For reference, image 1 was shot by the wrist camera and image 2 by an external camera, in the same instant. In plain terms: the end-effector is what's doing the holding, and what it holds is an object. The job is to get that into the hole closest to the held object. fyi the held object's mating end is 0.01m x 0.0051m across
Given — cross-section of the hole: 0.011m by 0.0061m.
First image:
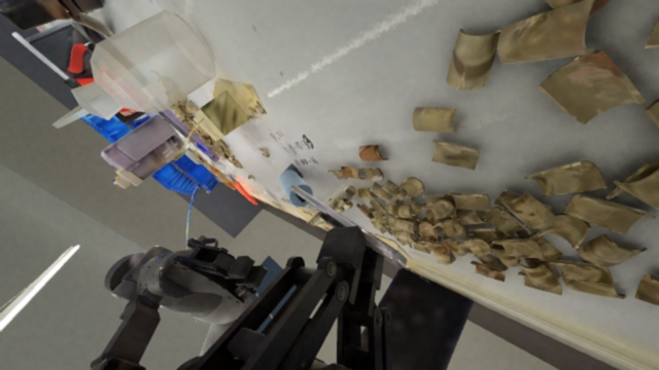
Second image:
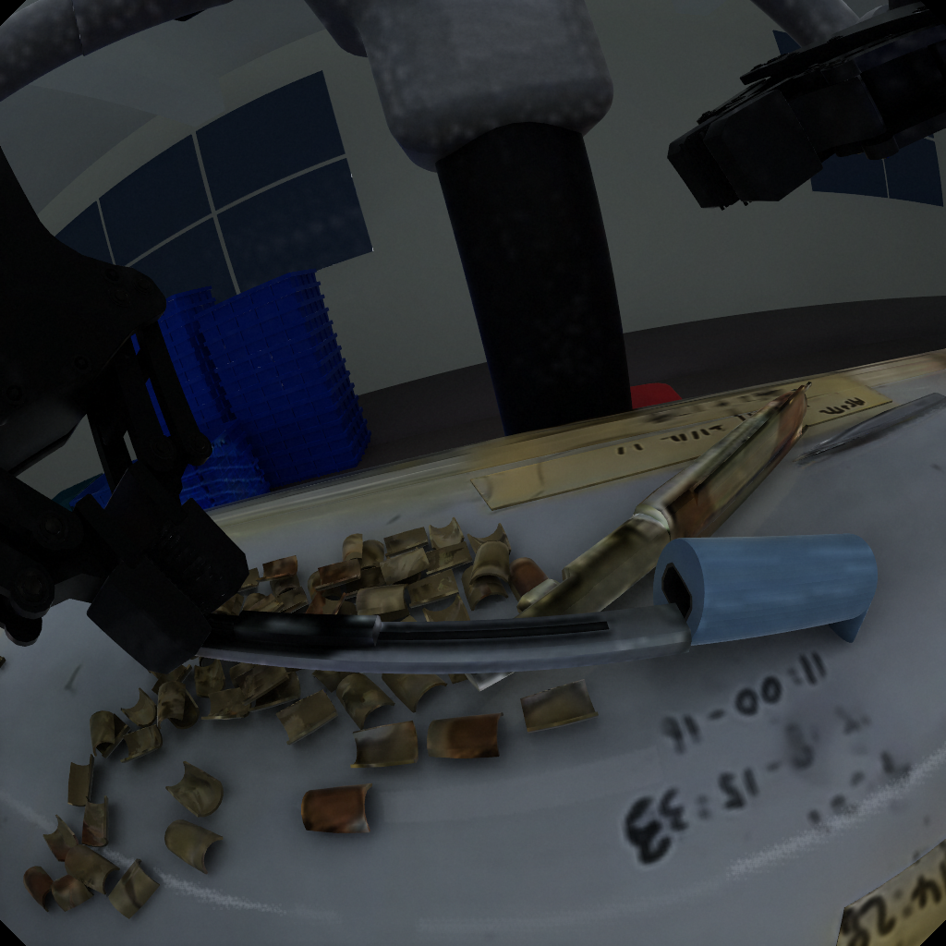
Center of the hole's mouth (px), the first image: (301, 196)
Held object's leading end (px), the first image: (296, 189)
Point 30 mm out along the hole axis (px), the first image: (312, 210)
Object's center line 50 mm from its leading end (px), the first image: (326, 210)
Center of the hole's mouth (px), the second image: (676, 592)
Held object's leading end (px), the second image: (680, 627)
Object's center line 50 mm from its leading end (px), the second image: (383, 647)
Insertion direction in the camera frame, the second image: [1.00, 0.04, 0.05]
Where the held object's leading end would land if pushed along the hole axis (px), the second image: (693, 626)
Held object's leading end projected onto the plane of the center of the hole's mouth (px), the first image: (295, 188)
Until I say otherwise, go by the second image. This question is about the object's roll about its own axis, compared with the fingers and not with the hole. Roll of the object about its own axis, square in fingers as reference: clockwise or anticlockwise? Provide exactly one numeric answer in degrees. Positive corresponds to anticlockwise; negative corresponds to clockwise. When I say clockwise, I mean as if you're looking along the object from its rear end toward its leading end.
6
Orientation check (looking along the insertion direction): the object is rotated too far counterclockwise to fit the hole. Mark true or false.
True
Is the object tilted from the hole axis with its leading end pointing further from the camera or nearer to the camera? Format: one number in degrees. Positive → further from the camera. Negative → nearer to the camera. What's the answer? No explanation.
-8
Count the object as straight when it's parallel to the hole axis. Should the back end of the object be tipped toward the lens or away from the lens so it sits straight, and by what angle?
Toward the lens, 8°
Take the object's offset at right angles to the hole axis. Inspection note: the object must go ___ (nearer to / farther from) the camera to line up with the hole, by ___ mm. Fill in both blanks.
Farther from, 6.1 mm
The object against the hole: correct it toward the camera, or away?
away
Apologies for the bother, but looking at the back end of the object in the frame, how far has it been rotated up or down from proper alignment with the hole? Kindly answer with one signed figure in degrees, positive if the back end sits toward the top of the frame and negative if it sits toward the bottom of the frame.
-4°
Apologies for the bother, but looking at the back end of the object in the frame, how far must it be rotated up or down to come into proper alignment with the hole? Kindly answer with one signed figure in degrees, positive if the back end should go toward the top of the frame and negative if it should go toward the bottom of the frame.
+4°
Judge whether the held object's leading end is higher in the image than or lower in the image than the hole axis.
Lower
